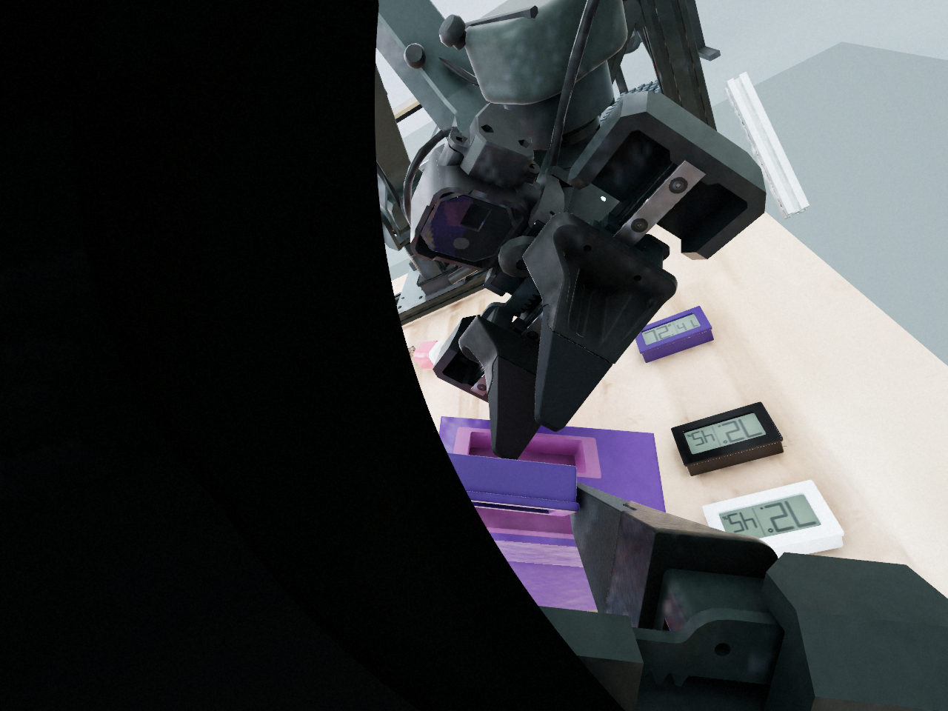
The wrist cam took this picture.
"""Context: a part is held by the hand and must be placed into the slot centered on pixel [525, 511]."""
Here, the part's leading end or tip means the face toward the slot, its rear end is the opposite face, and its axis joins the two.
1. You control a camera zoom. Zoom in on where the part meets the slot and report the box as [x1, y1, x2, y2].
[330, 300, 660, 630]
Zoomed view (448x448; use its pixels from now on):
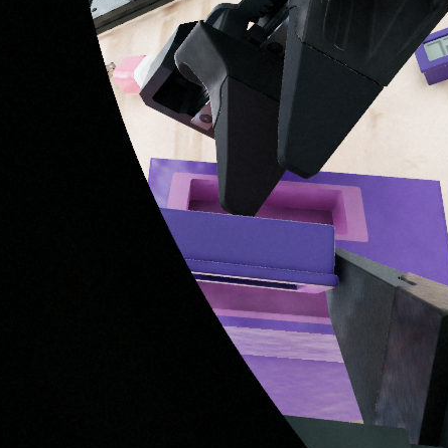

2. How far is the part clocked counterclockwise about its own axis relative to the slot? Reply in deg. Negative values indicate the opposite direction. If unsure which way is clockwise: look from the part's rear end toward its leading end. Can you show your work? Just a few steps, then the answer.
Across its leading end, its midline runs from x=123, y=246 to x=318, y=267
Matched to the slot, that would run from x=123, y=249 to x=318, y=264
So it's rolled about 2° clockwise
=> -2

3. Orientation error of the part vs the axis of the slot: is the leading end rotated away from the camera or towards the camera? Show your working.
Leading end at x=220, y=257
30 mm back along its center line: x=222, y=244
If it were straight, that would be at x=228, y=217
The difference has a component of 26.4 px towards the camera
At about 3.75 px/mm, that's 26.4 / 3.75 = 7.0 mm
Its rear end leans asin(7.0 / 30) = 13° that way, so its leading end points away from the camera
=> away

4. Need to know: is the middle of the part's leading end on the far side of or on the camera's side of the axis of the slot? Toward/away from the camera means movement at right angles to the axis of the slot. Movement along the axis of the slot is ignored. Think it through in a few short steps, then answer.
Leading end at x=220, y=257, slot at x=265, y=286
Gap along the axis ≈ 41.1 mm
Pushed straight in, it lands at x=212, y=297
Its miss has a component of 28.0 px towards the camera
Scale that way ≈ 2.87 px/mm
Offset = 28.0 / 2.87 = 9.8 mm
=> camera's side
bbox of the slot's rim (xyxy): [177, 255, 353, 319]
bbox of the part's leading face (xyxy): [119, 221, 318, 293]
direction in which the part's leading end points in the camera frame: [0.01, 0.36, 0.93]
